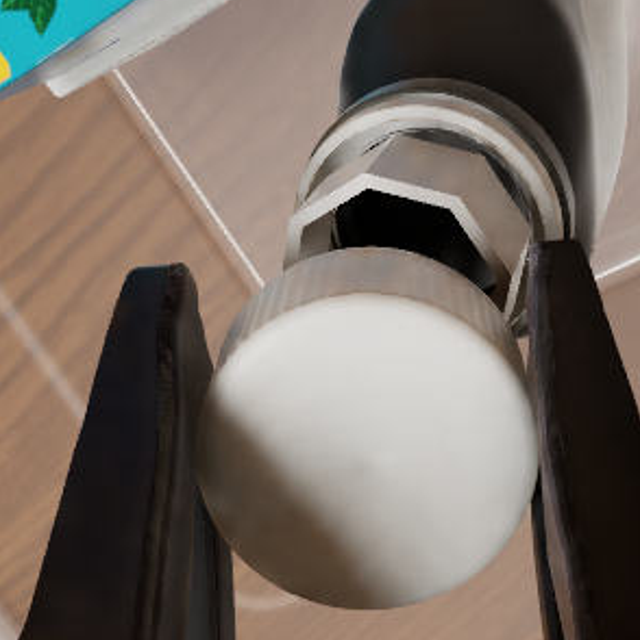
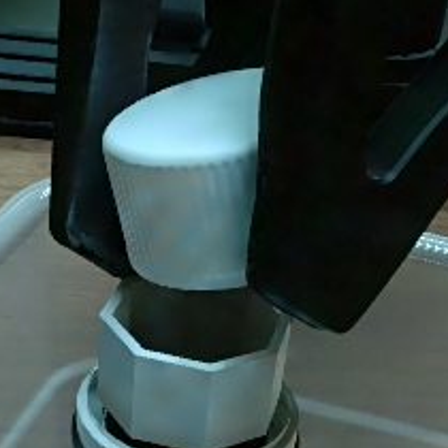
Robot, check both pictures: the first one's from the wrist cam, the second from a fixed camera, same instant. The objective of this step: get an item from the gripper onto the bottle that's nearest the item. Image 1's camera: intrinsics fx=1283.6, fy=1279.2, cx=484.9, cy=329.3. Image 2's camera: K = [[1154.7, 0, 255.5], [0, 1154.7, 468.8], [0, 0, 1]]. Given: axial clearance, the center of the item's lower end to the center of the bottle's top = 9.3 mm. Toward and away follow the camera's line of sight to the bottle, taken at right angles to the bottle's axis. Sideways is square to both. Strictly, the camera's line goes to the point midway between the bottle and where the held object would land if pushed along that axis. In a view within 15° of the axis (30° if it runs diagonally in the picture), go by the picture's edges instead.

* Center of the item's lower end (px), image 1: (371, 397)
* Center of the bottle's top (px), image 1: (392, 289)
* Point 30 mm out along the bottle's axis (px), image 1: (298, 443)
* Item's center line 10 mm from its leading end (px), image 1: (370, 435)
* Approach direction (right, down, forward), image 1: [0.18, -0.43, 0.88]
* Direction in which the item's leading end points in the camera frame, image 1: [-0.07, -0.29, 0.96]
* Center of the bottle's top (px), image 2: (197, 314)
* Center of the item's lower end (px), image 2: (246, 233)
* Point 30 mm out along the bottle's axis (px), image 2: (219, 81)
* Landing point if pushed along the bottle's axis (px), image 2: (238, 297)
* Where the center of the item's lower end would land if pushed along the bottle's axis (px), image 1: (395, 353)
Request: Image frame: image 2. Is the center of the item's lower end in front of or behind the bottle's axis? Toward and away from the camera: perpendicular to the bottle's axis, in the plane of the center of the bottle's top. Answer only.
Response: Behind
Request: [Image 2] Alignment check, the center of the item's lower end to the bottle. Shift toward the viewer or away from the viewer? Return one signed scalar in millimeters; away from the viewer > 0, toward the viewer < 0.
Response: -5.2
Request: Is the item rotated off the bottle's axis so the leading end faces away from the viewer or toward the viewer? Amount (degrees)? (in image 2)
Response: Toward, 4°
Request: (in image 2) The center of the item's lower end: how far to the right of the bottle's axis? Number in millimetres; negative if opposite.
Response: +4.9
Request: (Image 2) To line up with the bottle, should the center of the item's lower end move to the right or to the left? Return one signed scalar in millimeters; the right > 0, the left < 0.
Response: -4.9
